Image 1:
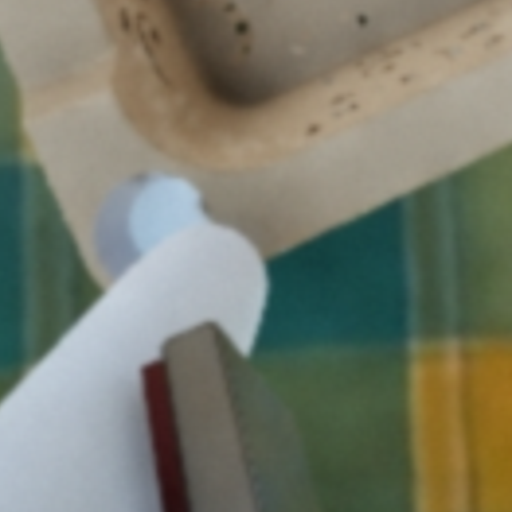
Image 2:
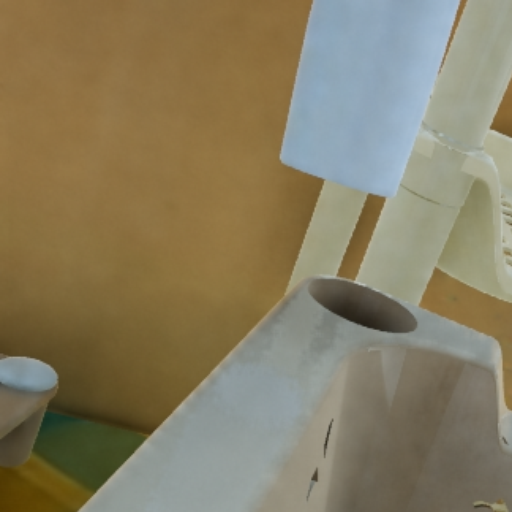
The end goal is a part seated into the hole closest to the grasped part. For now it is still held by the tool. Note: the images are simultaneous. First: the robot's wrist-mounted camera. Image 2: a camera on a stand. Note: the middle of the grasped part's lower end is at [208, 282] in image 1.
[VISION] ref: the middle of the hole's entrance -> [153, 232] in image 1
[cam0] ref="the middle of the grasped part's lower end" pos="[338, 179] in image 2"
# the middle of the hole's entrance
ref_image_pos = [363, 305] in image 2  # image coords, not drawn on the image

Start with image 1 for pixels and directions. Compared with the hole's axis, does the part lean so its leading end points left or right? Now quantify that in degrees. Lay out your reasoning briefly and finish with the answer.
Leading end at [208, 282]
50 mm back along its center line: [122, 408]
If it were straight, that would be at [175, 323]
The difference has a component of 53.4 px left
At about 10.51 px/mm, that's 53.4 / 10.51 = 5.1 mm
Its rear end leans asin(5.1 / 50) = 6° that way, so its leading end points right
Answer: 6 deg right
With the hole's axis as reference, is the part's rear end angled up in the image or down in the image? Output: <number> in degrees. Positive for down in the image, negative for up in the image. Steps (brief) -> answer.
Leading end at [208, 282]
50 mm back along its center line: [122, 408]
If it were straight, that would be at [175, 323]
The difference has a component of 86.1 px down in the image
At about 10.77 px/mm, that's 86.1 / 10.77 = 8.0 mm
Its rear end leans asin(8.0 / 50) = 9° that way, so its leading end points up in the image
Answer: +9
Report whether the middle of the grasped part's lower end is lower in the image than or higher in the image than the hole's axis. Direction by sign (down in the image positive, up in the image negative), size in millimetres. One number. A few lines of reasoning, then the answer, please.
Leading end at [208, 282], hole at [153, 232]
Gap along the axis ≈ 16.8 mm
Pushed straight in, it lands at [215, 273]
Its miss has a component of 40.6 px down in the image
Scale that way ≈ 7.44 px/mm
Offset = 40.6 / 7.44 = 5.5 mm
Answer: +5.5
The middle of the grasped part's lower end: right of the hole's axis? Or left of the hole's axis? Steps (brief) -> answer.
Leading end at [208, 282], hole at [153, 232]
Gap along the axis ≈ 16.8 mm
Pushed straight in, it lands at [215, 273]
Its miss has a component of 62.6 px right
Scale that way ≈ 7.33 px/mm
Offset = 62.6 / 7.33 = 8.5 mm
Answer: Right
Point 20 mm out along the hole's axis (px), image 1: [138, 240]
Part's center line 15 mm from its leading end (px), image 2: [369, 66]
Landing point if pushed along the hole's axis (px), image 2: [296, 292]
